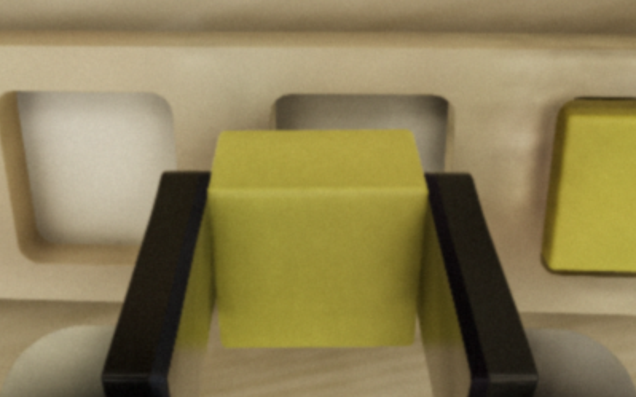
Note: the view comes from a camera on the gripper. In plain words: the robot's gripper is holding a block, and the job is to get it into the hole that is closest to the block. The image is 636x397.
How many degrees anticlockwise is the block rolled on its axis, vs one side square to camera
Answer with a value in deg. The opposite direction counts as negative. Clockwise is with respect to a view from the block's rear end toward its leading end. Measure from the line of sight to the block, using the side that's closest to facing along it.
-1
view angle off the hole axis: 24°
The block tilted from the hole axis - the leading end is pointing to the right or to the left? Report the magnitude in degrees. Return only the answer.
4° left
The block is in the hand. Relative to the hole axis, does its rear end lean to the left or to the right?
right
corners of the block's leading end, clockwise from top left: [219, 127], [413, 126], [402, 274], [231, 275]
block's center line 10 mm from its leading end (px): [317, 243]
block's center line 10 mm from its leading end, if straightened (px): [312, 234]
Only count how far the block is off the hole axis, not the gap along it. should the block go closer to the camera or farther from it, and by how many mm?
farther from the camera, 2.2 mm
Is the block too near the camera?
Yes
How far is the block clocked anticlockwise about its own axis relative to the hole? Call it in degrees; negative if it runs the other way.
-1
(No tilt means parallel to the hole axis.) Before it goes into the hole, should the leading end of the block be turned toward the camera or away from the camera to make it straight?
away
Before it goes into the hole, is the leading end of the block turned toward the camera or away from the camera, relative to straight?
toward
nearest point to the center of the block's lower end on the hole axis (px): [360, 220]
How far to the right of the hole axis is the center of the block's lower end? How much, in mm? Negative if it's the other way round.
-7.6
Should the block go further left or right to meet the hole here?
right
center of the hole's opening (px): [360, 187]
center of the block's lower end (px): [316, 205]
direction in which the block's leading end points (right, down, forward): [-0.01, -0.49, 0.87]
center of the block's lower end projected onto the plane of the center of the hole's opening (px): [320, 173]
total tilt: 11°
